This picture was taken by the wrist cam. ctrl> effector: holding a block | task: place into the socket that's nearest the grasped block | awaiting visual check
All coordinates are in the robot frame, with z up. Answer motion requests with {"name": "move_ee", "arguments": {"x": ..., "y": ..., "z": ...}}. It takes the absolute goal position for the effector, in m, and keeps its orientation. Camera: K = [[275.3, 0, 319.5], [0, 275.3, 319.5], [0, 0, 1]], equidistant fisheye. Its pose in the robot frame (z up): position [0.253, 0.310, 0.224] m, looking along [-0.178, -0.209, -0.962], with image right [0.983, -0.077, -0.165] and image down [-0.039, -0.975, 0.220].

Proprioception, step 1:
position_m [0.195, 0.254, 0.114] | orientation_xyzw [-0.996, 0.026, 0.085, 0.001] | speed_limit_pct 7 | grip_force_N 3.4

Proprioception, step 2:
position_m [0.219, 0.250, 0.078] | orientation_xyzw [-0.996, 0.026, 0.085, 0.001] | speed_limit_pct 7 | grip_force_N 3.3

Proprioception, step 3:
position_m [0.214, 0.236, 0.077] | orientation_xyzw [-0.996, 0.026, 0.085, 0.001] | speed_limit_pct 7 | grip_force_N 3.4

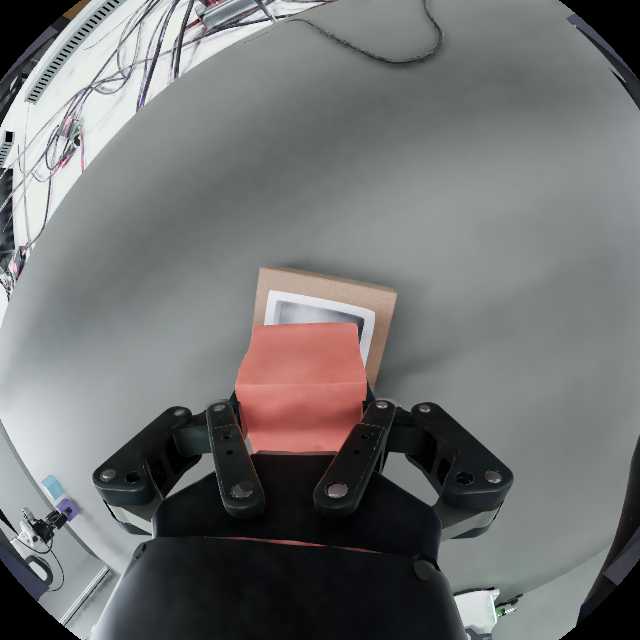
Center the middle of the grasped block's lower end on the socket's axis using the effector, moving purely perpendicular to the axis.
{"name": "move_ee", "arguments": {"x": 0.214, "y": 0.240, "z": 0.077}}

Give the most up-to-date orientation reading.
[-0.996, 0.026, 0.085, 0.001]
